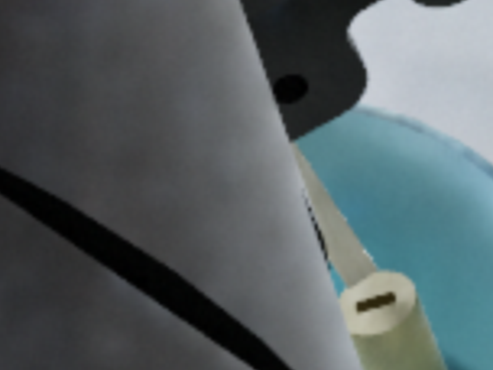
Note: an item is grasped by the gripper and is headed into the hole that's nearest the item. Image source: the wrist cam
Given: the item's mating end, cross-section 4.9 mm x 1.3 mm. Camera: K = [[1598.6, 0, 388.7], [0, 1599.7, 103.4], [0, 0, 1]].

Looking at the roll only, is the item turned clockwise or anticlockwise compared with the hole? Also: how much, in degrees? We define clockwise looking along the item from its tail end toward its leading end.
Hard to tell from this view: probably between 3° anticlockwise and 33° anticlockwise. I'd look again from closer, or from another side.
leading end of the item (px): (362, 277)
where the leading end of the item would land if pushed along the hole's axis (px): (369, 294)
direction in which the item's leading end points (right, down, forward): [0.46, 0.76, 0.46]
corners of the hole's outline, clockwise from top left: (354, 302), (394, 290), (396, 302), (356, 314)
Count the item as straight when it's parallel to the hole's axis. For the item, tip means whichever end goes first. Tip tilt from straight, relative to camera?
11° toward the camera.
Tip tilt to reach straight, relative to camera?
11° away from the camera.
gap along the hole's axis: 4 mm
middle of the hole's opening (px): (375, 302)
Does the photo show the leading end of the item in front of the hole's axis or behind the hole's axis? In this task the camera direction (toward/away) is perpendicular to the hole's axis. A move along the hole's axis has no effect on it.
behind
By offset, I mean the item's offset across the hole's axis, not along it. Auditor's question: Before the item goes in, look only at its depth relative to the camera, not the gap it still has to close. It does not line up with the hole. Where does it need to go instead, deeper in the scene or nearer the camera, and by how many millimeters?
Nearer the camera, 2 mm
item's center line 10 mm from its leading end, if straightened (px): (341, 228)
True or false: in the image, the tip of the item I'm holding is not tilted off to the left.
True
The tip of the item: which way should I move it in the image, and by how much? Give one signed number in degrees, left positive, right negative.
9°
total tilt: 15°
